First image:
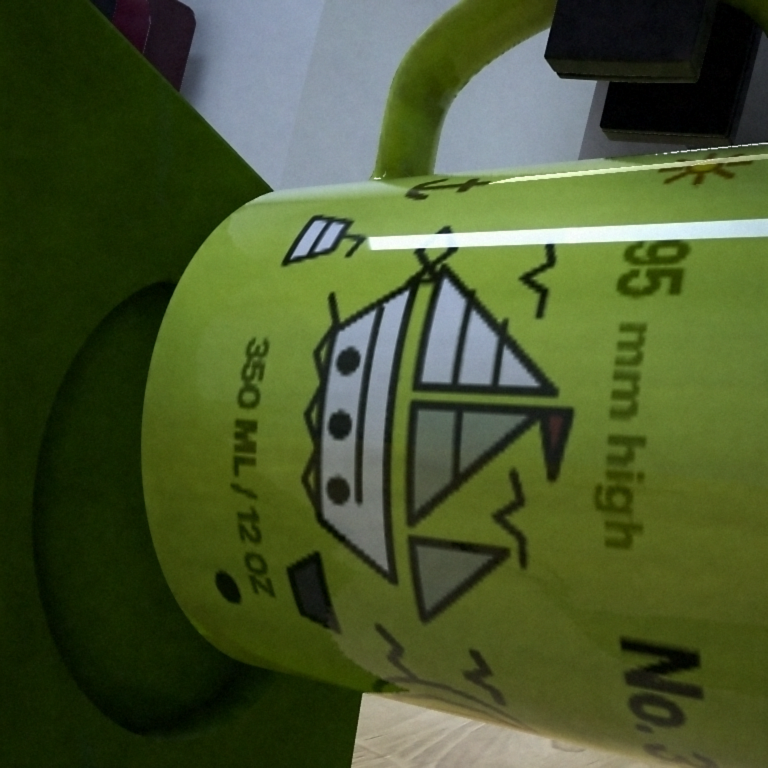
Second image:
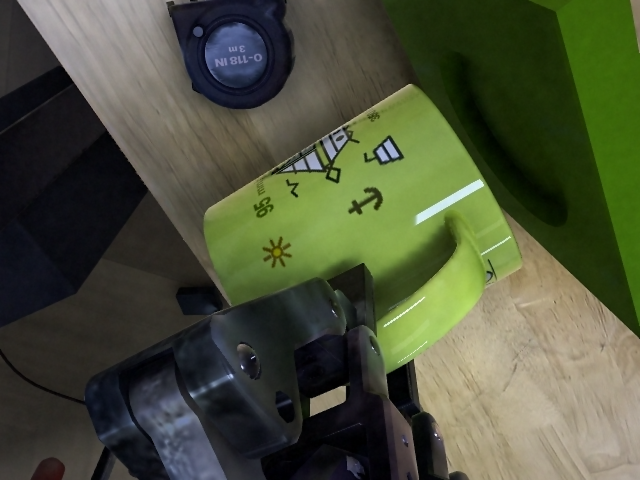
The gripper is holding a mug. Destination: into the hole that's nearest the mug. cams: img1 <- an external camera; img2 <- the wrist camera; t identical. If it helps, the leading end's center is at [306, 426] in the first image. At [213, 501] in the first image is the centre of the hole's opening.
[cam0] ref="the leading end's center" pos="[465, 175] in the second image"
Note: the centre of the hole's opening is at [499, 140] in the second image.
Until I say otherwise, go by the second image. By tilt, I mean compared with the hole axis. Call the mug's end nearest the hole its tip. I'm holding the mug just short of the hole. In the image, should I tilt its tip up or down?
Up
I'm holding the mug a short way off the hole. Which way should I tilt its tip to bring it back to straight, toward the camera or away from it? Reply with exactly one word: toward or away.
away
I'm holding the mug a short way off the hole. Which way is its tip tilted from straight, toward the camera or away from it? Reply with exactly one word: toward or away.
toward
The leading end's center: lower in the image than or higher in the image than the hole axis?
lower
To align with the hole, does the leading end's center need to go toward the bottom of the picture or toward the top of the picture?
up
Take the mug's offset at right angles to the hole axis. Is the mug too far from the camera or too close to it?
Too close to the camera, by 13.3 mm.
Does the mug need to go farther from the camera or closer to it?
Farther from the camera, by 13.3 mm.
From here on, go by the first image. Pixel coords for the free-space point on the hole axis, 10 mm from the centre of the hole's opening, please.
[256, 502]
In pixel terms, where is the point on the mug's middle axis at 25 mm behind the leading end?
[430, 435]
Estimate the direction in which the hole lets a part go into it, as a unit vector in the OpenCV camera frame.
[-0.88, 0.04, 0.48]
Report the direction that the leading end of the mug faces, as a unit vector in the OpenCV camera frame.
[-0.86, -0.03, 0.50]
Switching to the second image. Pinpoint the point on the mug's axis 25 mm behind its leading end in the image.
[409, 208]
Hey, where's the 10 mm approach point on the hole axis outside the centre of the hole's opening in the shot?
[478, 154]
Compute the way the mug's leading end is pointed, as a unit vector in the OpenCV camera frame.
[0.85, -0.51, -0.14]
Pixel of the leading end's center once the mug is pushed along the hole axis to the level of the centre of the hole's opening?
[512, 143]
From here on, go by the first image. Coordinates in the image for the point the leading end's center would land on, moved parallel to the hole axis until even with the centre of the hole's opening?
[210, 429]
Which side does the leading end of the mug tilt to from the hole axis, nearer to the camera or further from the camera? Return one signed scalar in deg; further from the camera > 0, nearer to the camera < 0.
1
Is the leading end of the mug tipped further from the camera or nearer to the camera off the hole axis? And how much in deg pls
1° further
